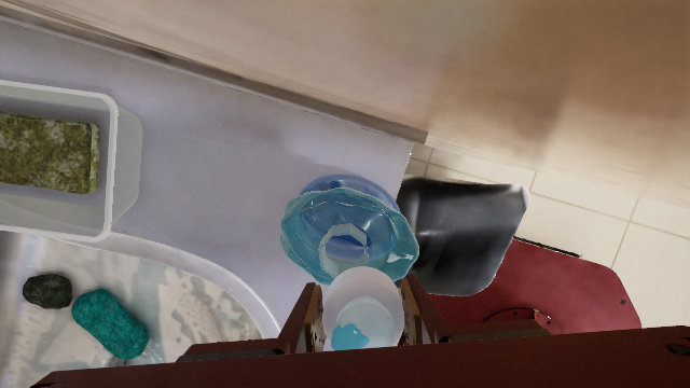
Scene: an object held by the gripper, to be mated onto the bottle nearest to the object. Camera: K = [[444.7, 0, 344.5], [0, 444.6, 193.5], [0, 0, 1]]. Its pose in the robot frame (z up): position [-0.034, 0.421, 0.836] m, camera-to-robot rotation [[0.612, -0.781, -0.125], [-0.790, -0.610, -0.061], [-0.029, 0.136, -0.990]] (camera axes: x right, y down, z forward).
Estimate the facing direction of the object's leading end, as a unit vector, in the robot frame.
[-0.06, -0.05, -1.00]
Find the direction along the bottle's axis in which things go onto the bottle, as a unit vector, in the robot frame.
[0.00, 0.00, -1.00]
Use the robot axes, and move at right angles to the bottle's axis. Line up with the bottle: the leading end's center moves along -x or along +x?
+x
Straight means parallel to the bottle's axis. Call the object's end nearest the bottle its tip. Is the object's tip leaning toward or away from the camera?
It's leaning away from the camera.
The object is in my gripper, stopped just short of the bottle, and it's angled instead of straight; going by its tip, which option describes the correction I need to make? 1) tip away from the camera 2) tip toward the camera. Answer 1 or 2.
2
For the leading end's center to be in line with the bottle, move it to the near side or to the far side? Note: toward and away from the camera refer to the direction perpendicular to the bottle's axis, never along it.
Near side
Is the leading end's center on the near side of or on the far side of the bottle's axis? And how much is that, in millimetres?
Far side, 9.9 mm
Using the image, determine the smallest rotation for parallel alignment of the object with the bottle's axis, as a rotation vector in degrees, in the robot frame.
[3, -3, 0]
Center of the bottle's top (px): (343, 256)
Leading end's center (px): (362, 303)
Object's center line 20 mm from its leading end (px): (363, 319)
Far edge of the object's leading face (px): (361, 339)
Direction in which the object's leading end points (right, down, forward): [0.03, -0.06, 1.00]
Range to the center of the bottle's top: 22.0 cm
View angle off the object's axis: 17.2 degrees
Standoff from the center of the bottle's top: 34.8 mm
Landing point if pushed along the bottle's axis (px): (362, 276)
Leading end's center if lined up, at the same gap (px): (340, 279)
